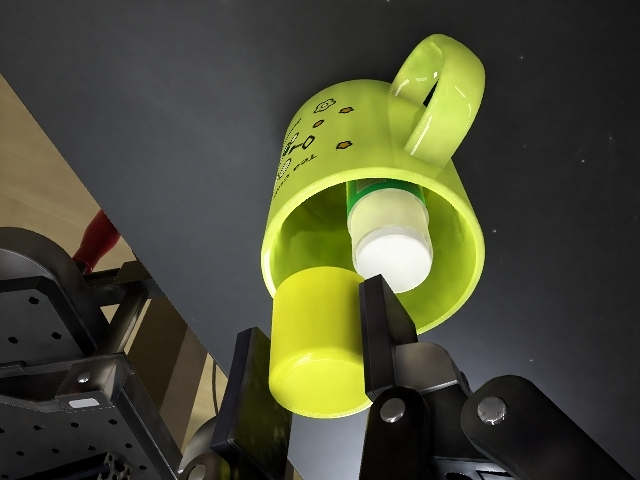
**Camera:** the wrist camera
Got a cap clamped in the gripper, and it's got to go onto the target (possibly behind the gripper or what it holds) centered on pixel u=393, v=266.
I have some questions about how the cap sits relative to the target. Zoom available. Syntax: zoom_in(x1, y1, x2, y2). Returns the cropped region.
zoom_in(140, 70, 530, 460)
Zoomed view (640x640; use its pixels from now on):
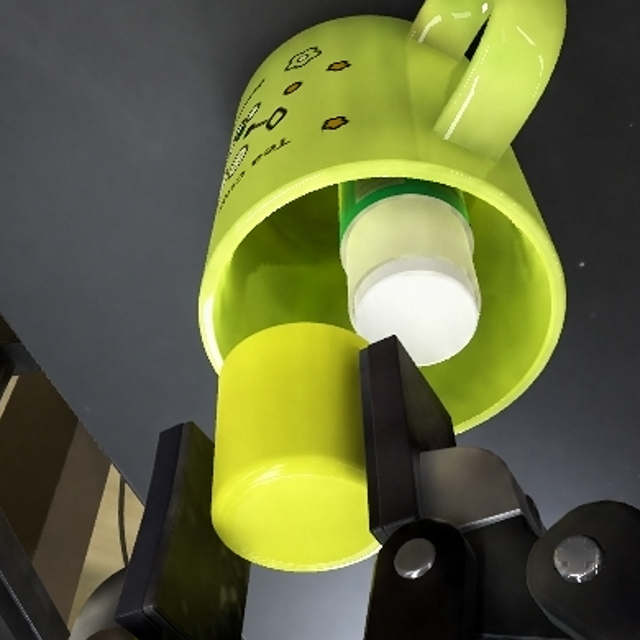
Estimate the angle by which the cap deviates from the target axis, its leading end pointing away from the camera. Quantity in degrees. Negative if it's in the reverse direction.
-5
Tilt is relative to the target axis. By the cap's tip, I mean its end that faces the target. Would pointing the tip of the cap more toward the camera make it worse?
Yes
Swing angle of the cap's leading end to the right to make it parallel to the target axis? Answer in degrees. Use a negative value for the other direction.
2
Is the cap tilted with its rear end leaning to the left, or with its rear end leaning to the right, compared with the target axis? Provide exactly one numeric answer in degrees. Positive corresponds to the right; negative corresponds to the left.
2
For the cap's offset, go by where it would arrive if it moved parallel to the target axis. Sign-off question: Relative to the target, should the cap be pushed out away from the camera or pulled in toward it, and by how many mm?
Out away from the camera, 3.3 mm
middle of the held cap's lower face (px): [303, 382]
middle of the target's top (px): [416, 322]
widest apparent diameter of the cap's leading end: 169 px
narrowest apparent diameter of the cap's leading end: 114 px
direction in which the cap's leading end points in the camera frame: [-0.02, -0.66, 0.75]
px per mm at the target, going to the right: 5.0
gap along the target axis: 19.4 mm
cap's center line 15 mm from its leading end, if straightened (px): [302, 444]
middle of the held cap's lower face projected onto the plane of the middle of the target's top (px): [305, 315]
